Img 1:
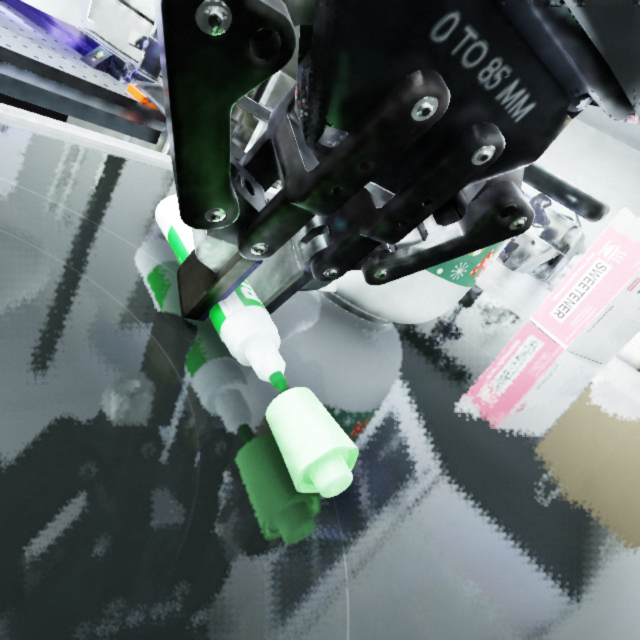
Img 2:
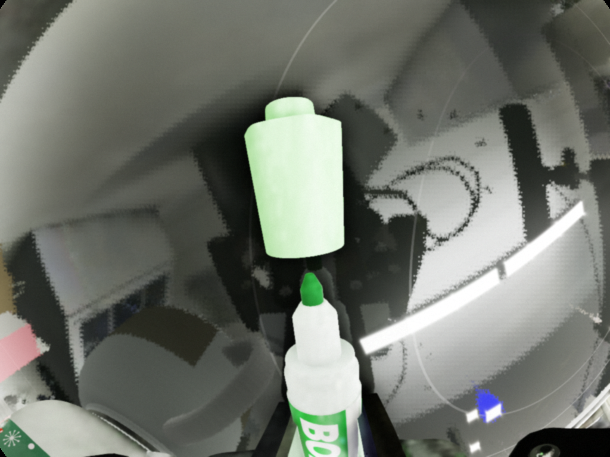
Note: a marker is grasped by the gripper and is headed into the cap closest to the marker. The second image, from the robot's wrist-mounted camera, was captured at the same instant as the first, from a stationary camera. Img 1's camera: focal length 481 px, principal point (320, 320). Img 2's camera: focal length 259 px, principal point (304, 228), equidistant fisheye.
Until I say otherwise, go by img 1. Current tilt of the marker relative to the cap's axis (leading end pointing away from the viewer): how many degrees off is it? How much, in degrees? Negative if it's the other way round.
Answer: 1
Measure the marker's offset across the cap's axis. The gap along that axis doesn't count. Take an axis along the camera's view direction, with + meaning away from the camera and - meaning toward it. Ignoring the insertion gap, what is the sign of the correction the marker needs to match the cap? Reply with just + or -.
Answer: +
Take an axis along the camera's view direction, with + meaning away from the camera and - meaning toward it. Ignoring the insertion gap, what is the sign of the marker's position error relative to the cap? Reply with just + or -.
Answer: -
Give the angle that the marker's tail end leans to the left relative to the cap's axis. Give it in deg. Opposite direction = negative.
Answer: 0
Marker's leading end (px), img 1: (284, 390)
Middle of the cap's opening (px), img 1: (289, 406)
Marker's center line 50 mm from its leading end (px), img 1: (225, 293)
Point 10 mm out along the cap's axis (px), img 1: (275, 382)
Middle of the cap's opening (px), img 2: (305, 247)
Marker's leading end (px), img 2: (309, 273)
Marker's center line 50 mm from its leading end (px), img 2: (329, 434)
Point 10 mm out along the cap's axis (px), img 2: (310, 294)
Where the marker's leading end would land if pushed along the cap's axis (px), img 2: (306, 249)
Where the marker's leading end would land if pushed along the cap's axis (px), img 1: (291, 402)
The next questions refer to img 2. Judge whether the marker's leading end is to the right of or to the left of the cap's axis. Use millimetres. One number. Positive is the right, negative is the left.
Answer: 0.2
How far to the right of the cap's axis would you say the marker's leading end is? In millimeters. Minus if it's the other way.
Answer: 0.2
